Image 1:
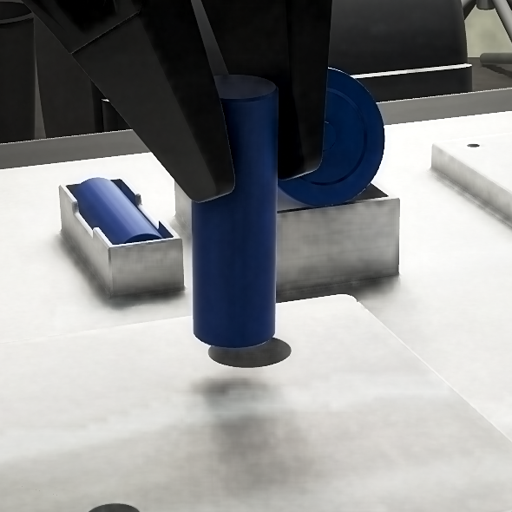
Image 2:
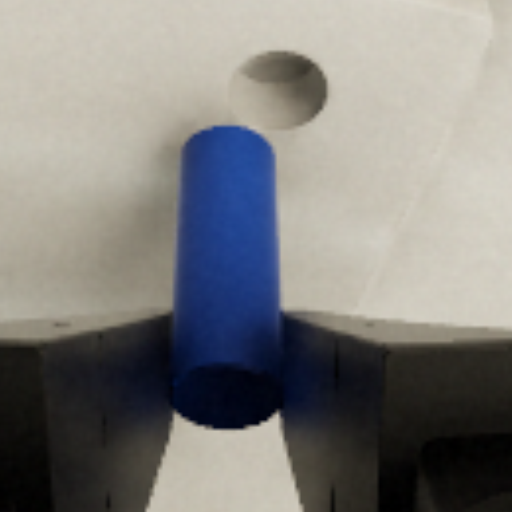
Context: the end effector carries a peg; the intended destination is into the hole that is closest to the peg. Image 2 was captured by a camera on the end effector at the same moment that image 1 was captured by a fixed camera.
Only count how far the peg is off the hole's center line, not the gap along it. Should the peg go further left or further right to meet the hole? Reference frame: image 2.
right

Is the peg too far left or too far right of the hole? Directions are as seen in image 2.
left

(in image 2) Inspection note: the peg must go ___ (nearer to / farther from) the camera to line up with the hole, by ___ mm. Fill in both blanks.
Nearer to, 7.2 mm

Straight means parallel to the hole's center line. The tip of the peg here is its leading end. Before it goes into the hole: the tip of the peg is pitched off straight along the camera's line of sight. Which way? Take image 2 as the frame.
Toward the lens
